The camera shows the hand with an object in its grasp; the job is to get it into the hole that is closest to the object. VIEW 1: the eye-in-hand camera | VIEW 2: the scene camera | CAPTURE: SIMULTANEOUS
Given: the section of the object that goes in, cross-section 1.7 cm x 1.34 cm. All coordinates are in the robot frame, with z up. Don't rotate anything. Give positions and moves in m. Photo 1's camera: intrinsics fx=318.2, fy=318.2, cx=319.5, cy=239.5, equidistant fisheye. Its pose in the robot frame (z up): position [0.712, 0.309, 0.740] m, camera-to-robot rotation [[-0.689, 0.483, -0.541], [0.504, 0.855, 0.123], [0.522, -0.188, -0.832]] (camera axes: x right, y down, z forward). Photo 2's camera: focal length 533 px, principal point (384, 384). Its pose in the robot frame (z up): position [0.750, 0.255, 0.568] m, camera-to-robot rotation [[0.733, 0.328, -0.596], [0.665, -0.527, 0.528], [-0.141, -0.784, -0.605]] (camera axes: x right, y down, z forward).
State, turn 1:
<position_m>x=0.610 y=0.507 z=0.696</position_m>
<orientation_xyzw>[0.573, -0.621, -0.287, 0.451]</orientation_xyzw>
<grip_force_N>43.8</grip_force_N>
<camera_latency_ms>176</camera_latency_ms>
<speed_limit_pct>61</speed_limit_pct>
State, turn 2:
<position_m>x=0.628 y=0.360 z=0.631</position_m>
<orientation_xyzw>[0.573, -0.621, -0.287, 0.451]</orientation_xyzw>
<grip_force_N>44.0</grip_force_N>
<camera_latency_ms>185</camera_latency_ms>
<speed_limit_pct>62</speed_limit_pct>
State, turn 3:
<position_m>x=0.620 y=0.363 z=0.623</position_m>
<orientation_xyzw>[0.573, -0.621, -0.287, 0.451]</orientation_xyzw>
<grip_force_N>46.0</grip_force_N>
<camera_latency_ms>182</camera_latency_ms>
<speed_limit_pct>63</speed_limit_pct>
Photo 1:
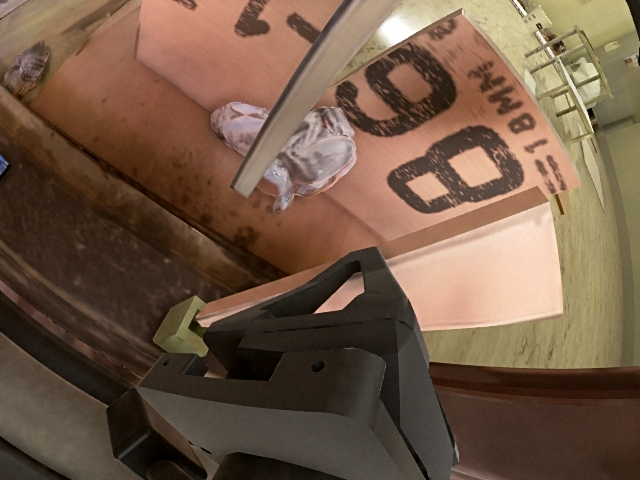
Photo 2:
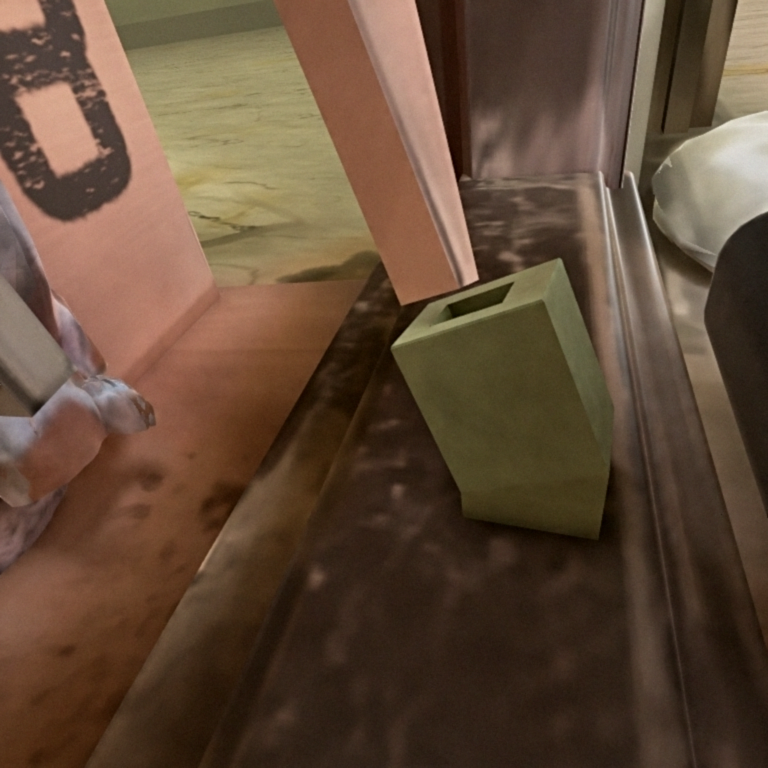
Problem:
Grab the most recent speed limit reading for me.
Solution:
63%
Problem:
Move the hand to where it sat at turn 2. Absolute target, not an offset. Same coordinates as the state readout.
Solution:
x=0.628 y=0.360 z=0.631
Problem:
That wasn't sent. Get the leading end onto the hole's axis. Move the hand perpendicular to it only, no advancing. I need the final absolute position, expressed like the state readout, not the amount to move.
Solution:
x=0.624 y=0.367 z=0.625
